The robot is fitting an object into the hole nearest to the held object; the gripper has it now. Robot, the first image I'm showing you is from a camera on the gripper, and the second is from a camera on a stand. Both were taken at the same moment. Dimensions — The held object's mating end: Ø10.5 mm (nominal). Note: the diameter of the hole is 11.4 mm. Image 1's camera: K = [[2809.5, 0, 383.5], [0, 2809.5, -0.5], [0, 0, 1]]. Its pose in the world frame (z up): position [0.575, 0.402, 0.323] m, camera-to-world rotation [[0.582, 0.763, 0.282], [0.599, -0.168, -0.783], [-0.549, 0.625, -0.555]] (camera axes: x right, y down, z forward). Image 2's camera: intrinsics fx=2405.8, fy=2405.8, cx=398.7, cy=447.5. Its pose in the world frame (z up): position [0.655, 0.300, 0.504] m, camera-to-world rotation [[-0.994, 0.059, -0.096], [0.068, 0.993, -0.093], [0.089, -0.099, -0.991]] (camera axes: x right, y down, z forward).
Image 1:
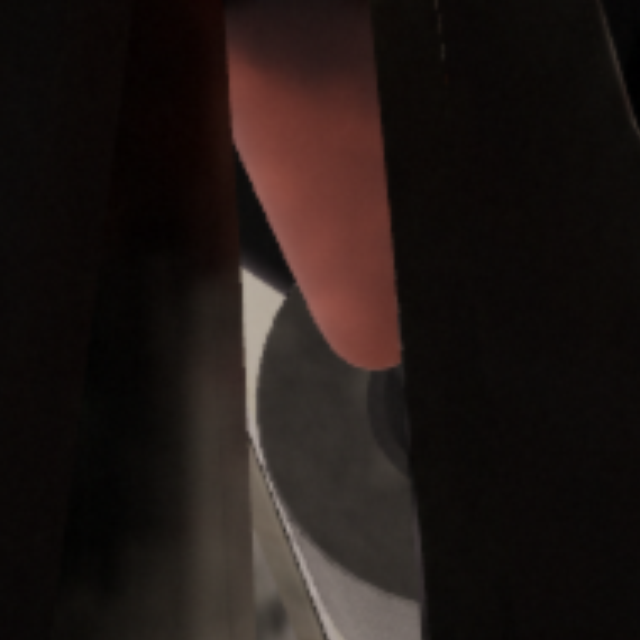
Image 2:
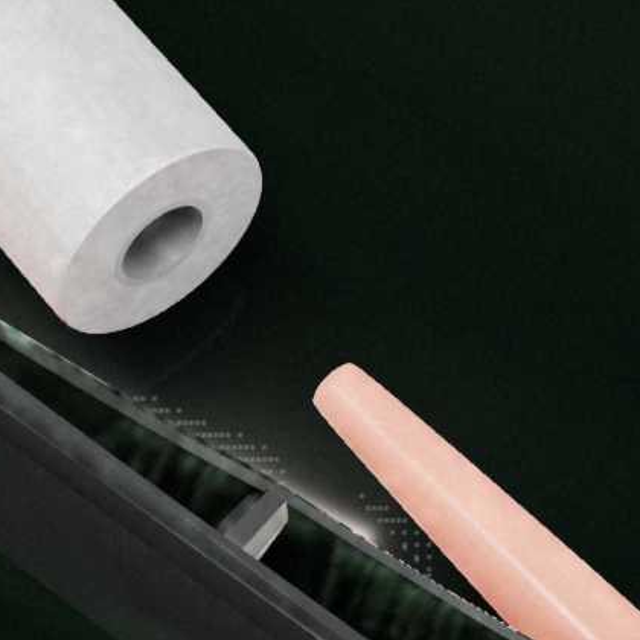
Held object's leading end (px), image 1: (377, 325)
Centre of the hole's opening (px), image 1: (466, 397)
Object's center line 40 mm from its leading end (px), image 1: (326, 53)
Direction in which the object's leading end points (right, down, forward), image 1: [0.06, 0.42, 0.90]
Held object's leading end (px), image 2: (327, 377)
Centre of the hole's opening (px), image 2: (162, 242)
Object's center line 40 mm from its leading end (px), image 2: (583, 631)
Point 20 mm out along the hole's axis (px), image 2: (267, 362)
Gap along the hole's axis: 27.7 mm
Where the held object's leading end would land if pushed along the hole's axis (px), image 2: (178, 209)
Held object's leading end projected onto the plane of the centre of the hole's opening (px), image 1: (392, 418)
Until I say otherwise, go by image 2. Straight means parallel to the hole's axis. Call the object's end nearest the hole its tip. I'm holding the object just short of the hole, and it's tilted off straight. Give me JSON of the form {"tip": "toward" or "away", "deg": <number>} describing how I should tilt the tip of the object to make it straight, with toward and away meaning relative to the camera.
{"tip": "away", "deg": 4}
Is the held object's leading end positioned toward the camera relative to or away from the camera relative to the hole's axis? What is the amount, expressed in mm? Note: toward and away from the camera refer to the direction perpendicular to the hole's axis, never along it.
Toward, 3.6 mm
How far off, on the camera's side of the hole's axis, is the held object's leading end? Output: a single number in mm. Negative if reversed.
3.6
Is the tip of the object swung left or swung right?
It's swung left.
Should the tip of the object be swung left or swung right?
It should be swung right.
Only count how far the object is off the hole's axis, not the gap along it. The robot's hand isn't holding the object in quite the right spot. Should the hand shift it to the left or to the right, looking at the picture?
It should shift it to the left.
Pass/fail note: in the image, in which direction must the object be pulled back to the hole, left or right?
Left
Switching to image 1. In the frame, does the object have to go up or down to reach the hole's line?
It has to go up in the frame.
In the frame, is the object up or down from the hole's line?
It's down from the line in the frame.
